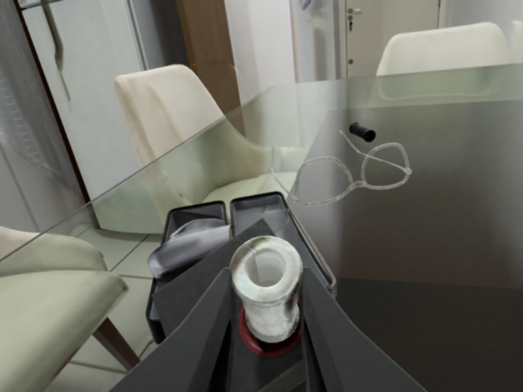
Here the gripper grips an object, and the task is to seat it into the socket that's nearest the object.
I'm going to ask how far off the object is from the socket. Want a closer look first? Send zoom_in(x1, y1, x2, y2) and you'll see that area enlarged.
zoom_in(150, 192, 350, 392)
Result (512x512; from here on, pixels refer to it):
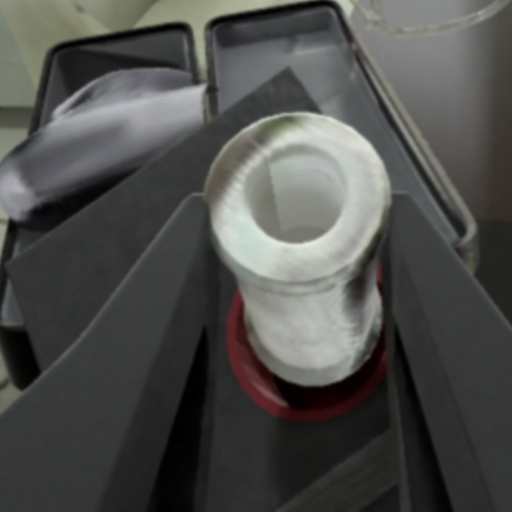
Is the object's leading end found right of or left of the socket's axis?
right
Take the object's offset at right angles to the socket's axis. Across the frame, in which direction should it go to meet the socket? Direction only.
left
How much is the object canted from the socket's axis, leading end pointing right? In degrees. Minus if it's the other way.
-15
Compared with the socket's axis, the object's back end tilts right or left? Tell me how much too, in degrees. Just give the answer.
right, 15 deg
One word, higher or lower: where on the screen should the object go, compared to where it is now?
higher
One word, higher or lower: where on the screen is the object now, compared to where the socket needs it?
lower
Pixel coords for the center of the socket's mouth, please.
(310, 323)
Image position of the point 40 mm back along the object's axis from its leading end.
(296, 226)
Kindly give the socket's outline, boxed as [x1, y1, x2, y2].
[235, 243, 389, 410]
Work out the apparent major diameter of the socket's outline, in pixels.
169 px
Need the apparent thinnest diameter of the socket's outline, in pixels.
151 px
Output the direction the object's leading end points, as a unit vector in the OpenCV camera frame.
[0.08, 0.55, 0.83]
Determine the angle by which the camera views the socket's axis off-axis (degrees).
23 deg
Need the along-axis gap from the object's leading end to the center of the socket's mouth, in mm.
9 mm
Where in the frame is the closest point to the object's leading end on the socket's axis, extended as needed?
(293, 307)
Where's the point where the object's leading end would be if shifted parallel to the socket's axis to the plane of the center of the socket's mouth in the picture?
(330, 330)
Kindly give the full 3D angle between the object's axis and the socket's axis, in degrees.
15 deg
